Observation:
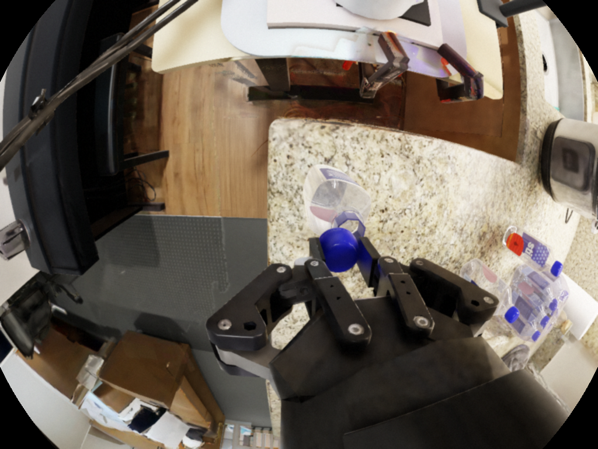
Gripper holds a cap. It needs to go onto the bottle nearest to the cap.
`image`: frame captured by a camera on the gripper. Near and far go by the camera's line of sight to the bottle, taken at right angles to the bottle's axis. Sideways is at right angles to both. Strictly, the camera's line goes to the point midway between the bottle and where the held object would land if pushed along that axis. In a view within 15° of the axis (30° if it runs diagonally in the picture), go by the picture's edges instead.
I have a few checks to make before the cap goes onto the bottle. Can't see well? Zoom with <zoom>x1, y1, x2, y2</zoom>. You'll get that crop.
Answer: <zoom>280, 180, 380, 280</zoom>
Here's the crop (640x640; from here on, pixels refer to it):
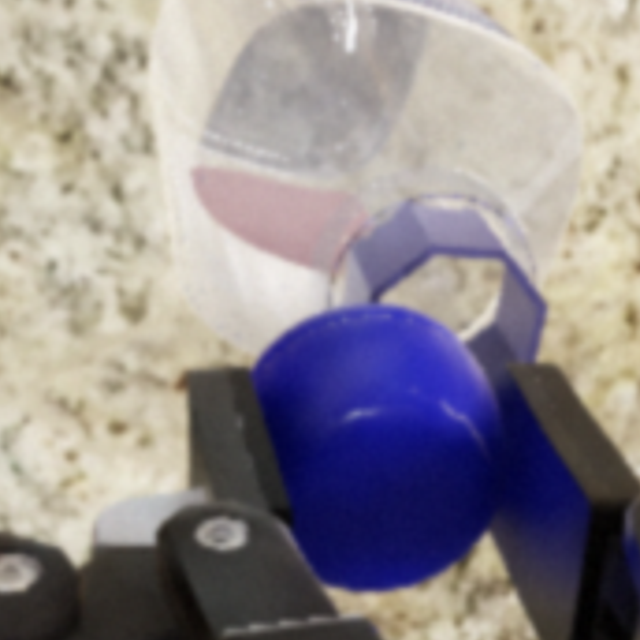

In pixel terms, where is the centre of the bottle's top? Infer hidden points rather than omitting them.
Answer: (454, 334)

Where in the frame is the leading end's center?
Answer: (358, 408)

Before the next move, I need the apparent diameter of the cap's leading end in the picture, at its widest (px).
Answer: 249

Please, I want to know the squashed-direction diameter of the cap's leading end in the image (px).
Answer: 208

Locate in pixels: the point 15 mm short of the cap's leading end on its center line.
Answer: (378, 478)

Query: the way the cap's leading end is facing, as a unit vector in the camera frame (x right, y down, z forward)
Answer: [-0.02, -0.46, 0.89]

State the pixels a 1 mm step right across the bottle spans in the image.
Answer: 7.5

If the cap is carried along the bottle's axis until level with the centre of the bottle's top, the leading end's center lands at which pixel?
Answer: (341, 359)

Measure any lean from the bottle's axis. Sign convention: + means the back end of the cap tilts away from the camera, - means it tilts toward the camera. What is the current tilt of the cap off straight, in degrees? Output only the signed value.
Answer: +4

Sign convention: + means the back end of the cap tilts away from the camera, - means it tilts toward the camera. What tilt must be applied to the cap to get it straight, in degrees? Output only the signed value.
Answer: -4

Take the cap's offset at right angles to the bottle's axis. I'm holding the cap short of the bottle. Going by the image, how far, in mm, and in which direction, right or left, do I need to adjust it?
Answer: 15.2 mm, right

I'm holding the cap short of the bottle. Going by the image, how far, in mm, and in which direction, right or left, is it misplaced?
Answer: 15.2 mm, left

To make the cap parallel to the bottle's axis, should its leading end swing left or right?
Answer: Left

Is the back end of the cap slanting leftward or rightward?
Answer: It slants leftward.
